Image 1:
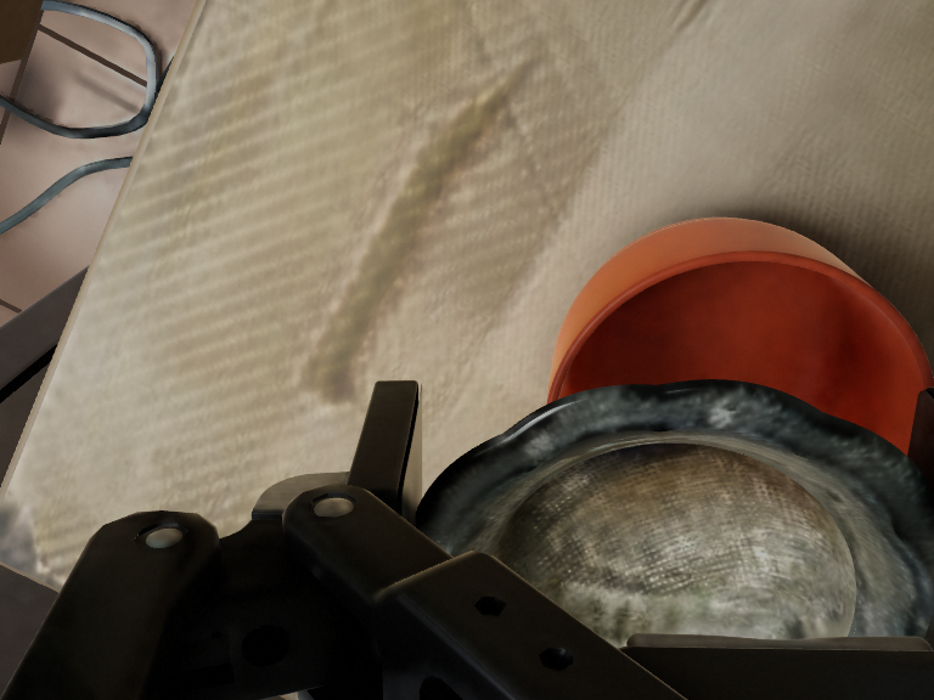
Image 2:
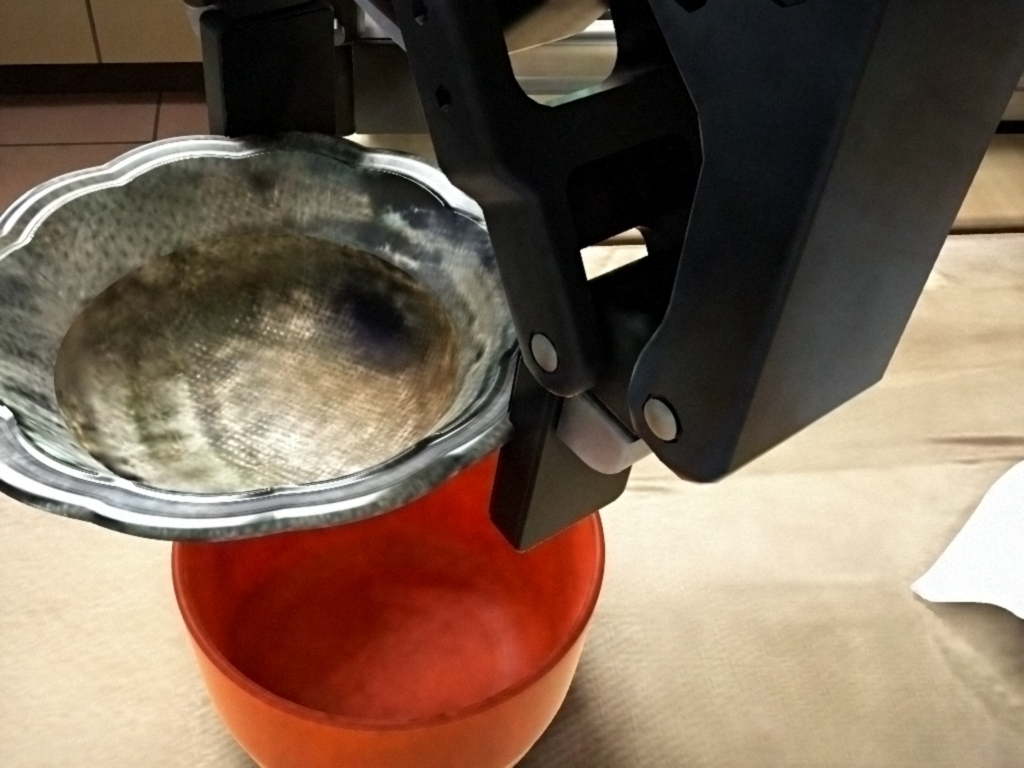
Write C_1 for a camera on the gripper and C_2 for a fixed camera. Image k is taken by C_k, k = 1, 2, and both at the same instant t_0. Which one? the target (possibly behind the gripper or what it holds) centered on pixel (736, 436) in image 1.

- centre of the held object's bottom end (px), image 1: [658, 549]
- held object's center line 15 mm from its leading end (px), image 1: [665, 600]
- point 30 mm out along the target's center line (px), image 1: [768, 521]
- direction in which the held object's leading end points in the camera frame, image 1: [0.10, -0.38, 0.92]
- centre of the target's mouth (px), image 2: [392, 531]
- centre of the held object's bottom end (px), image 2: [269, 429]
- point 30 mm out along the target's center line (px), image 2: [392, 412]
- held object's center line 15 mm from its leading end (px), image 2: [261, 362]
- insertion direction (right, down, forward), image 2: [-0.07, 0.71, 0.70]
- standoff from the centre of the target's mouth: 20 mm
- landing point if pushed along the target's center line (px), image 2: [278, 504]
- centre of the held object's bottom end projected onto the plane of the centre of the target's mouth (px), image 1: [648, 493]
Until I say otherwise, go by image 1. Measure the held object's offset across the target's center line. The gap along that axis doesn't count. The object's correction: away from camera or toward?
Toward the camera.
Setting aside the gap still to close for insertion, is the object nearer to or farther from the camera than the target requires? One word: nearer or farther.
farther
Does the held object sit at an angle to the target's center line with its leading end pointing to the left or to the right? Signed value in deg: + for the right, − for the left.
1
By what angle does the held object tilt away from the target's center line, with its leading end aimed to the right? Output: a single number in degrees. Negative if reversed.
1
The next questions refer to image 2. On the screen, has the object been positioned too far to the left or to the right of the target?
It has been positioned too far to the left.
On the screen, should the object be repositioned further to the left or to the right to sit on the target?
It should be repositioned further to the right.
